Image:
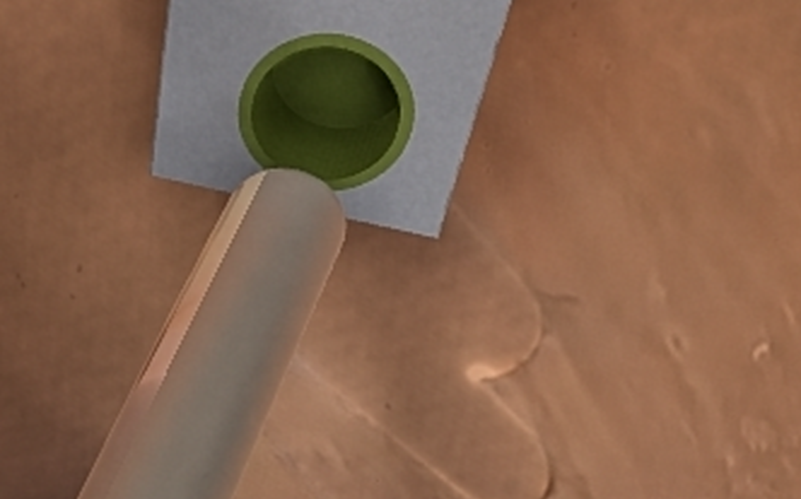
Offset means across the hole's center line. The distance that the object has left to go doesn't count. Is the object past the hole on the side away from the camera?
Yes

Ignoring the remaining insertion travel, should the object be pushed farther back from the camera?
No.

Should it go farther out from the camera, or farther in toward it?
Farther in toward the camera, 1.7 mm.

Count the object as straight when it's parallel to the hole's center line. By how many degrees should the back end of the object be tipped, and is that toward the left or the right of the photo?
4°, toward the right.

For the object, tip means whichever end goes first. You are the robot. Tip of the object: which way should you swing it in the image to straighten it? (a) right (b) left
b

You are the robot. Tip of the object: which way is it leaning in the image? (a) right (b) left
a

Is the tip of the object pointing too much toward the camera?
Yes

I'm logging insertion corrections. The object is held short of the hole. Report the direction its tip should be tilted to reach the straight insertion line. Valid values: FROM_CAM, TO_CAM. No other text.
FROM_CAM
